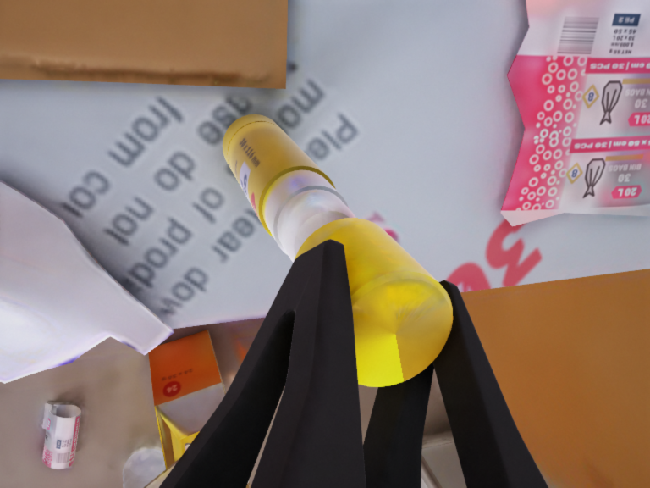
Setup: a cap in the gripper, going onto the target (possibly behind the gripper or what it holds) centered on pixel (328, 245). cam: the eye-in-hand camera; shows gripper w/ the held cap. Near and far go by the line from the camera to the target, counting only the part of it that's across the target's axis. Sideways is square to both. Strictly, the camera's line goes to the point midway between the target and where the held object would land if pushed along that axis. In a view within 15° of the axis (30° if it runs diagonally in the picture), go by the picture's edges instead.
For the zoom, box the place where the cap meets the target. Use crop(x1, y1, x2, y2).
crop(230, 180, 460, 410)
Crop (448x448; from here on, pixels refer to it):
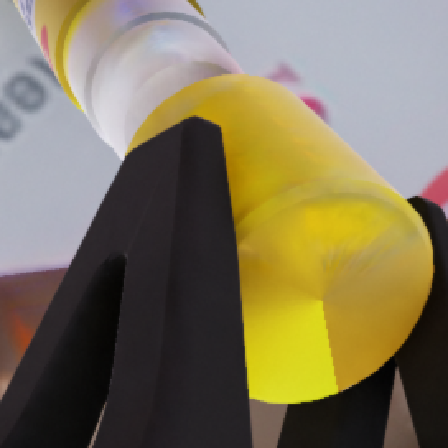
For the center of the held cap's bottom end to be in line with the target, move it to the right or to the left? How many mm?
Right, 0.4 mm
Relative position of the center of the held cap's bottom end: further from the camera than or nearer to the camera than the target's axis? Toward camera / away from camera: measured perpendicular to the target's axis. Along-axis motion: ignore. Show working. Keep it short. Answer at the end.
Leading end at (223, 174), target at (191, 127)
Gap along the axis ≈ 16.8 mm
Pushed straight on, it lands at (181, 119)
Its miss has a component of 13.4 px nearer to the camera
Scale that way ≈ 6.54 px/mm
Offset = 13.4 / 6.54 = 2.0 mm
Final answer: Nearer
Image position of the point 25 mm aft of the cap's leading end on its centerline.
(305, 279)
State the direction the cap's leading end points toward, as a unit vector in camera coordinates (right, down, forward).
[-0.31, -0.39, 0.87]
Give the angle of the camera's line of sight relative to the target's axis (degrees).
30°
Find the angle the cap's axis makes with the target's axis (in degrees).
1°
